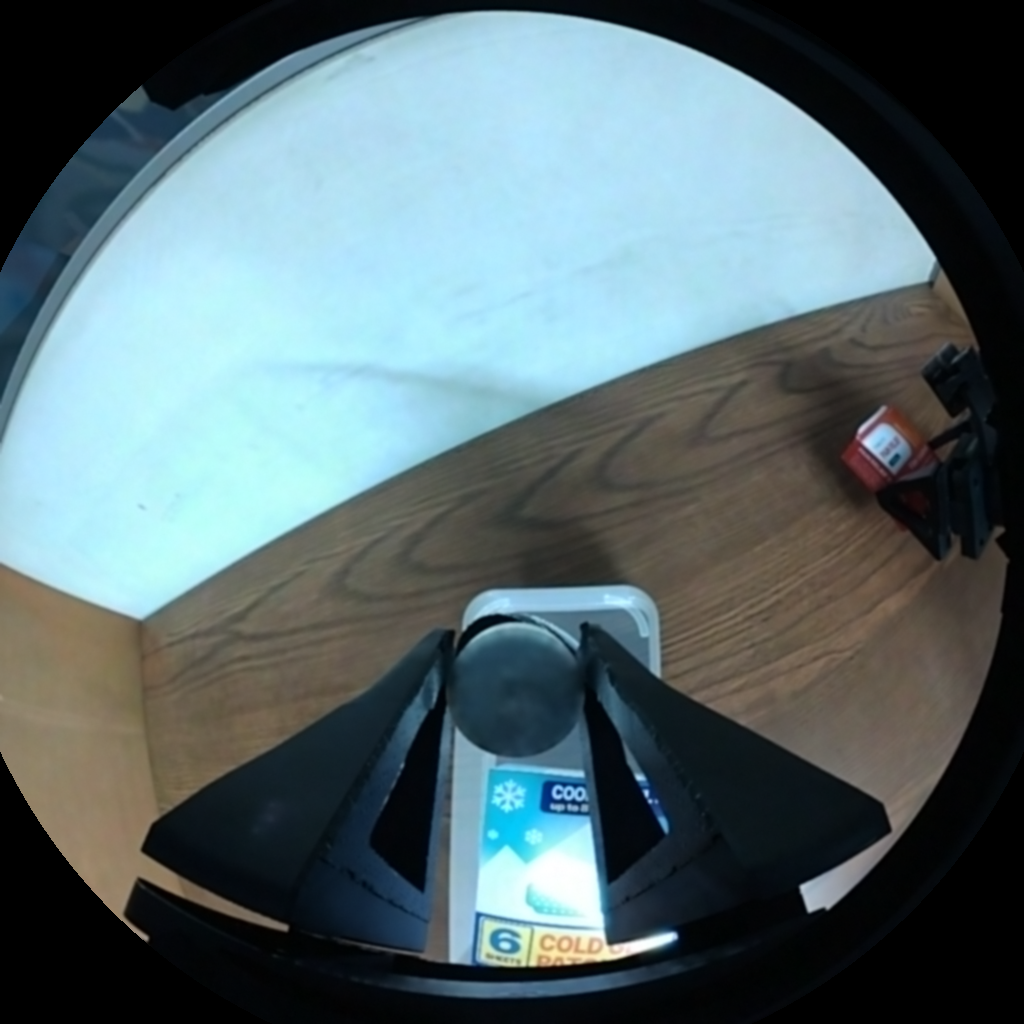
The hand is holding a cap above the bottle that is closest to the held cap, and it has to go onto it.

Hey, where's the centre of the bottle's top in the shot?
(494, 655)

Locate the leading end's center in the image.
(515, 682)

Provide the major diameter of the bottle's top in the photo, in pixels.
88 px

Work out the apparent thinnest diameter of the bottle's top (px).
85 px

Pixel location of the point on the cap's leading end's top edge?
(522, 623)

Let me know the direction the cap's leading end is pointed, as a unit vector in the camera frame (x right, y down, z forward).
[0.01, 0.23, 0.97]

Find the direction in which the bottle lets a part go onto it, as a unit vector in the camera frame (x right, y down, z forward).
[0.26, 0.41, 0.88]

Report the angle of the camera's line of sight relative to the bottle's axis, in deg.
18°

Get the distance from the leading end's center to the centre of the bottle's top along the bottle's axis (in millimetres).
9.0 mm

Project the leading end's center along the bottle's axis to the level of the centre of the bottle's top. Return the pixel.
(524, 682)

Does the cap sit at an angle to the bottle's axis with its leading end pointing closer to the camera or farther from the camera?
Farther

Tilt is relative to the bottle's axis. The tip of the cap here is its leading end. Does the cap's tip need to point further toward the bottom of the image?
Yes

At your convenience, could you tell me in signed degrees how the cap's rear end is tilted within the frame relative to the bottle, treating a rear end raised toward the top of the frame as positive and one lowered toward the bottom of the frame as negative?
-10°

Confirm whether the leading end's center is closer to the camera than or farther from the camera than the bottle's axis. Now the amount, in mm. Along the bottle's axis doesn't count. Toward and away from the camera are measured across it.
Closer, 9.1 mm

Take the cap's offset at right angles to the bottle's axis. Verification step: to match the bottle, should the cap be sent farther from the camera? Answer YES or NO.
YES

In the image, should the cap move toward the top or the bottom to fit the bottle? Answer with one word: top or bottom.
top
